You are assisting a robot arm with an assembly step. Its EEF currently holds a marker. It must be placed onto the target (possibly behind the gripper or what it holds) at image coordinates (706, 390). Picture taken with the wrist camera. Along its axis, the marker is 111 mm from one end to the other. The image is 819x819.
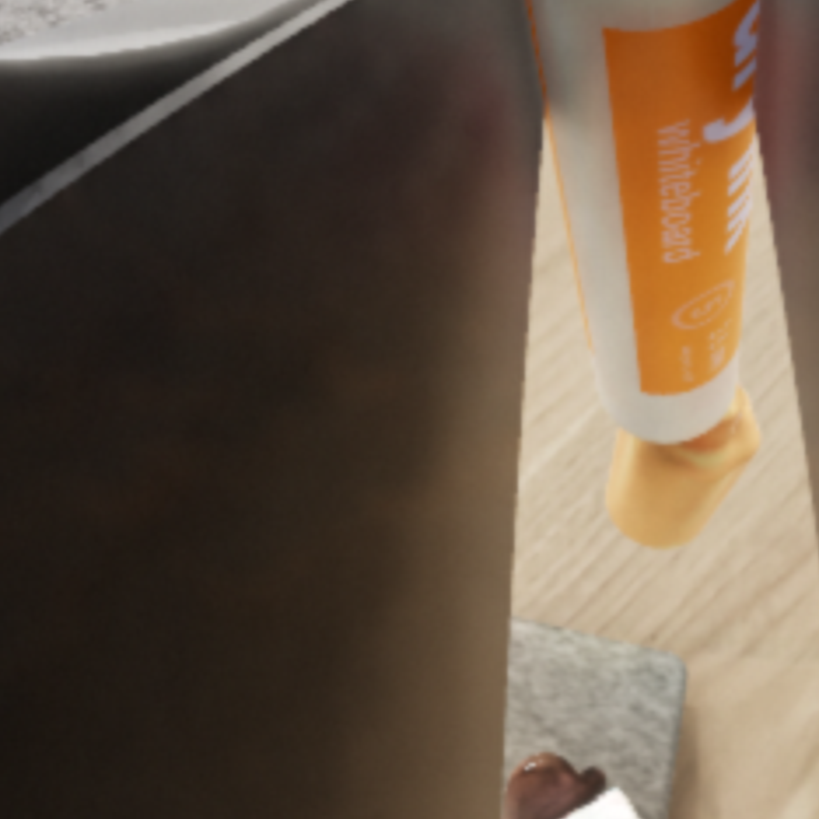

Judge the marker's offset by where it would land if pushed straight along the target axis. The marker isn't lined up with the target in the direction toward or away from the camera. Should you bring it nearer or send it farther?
Farther
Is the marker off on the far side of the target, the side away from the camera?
No
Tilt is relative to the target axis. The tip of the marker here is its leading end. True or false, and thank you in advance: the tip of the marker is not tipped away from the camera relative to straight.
False
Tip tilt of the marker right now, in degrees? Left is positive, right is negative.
-9°
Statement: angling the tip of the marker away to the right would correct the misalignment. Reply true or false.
false
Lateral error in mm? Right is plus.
-5 mm
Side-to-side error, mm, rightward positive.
-5 mm
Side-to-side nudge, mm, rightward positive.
5 mm
